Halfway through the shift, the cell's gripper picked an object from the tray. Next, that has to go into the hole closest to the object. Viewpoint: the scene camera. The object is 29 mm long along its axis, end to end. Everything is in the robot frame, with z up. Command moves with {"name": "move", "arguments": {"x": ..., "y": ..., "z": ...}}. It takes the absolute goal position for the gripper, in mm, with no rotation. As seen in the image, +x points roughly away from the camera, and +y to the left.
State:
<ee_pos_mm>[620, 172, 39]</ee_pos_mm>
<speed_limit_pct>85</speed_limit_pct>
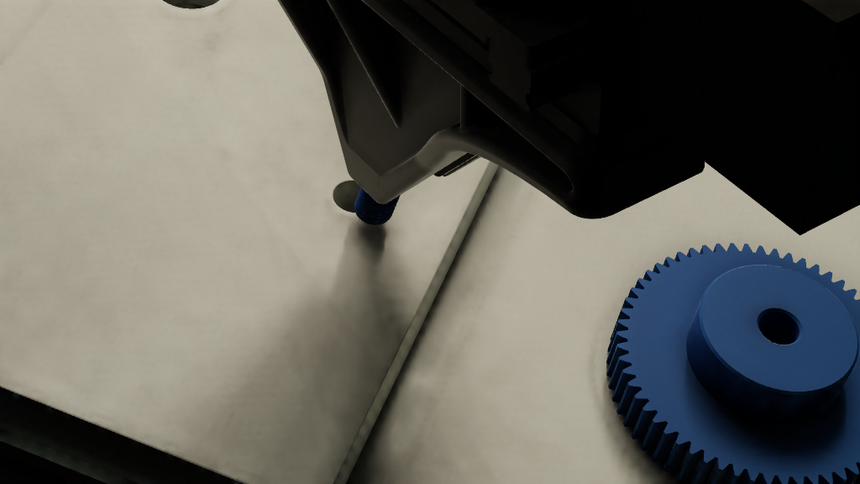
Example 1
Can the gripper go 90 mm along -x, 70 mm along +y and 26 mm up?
{"name": "move", "arguments": {"x": 530, "y": 242, "z": 65}}
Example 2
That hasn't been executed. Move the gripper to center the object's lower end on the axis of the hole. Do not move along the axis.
{"name": "move", "arguments": {"x": 626, "y": 176, "z": 39}}
